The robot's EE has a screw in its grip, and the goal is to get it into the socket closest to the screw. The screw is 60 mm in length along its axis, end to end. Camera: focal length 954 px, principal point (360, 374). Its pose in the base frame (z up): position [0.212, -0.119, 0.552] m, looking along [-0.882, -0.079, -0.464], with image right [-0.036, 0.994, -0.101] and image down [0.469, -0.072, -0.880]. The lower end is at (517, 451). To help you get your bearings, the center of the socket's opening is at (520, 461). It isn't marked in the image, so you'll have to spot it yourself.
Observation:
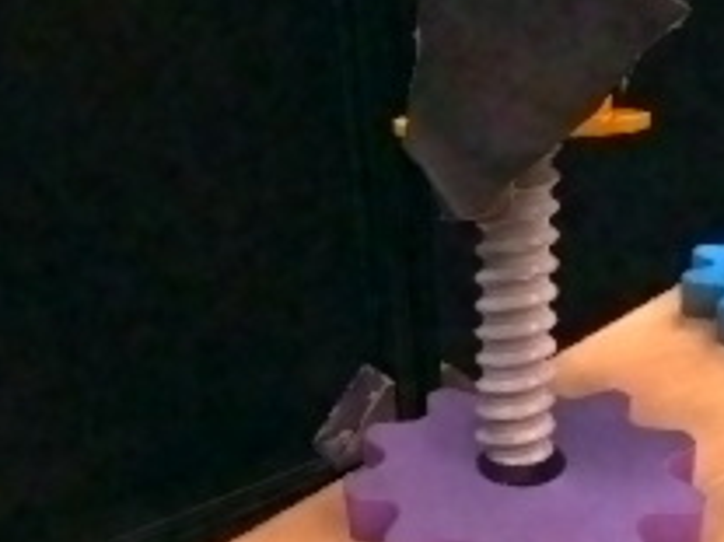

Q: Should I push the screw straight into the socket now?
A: Not yet. Swing the screw's rear end 2.1° left and 10.6° toward the camera, pivoting on its lower end. Then push it straight in.
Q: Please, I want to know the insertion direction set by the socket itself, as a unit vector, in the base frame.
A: [0.00, 0.00, -1.00]
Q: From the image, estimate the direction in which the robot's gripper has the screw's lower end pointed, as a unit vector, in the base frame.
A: [0.18, -0.05, -0.98]
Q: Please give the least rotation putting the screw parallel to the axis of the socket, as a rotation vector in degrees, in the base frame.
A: [3, 10, 0]
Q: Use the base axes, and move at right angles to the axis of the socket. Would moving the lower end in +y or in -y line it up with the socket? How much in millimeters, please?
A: +y, 0.5 mm
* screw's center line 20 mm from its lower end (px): (519, 322)
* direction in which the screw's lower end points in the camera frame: [0.04, 0.95, 0.30]
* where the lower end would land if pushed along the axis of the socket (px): (517, 461)
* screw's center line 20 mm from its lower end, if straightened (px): (513, 331)
